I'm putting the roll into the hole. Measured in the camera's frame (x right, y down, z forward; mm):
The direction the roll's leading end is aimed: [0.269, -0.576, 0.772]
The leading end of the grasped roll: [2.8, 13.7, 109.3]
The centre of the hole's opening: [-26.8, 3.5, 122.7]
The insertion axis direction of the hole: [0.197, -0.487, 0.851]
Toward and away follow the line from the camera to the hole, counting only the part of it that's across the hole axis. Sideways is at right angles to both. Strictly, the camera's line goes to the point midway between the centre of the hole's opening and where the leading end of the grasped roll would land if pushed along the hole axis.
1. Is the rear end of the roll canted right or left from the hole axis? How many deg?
Left, 1°
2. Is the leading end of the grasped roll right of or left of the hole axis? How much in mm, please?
Right, 30 mm
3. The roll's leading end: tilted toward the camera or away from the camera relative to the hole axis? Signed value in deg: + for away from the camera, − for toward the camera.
-8
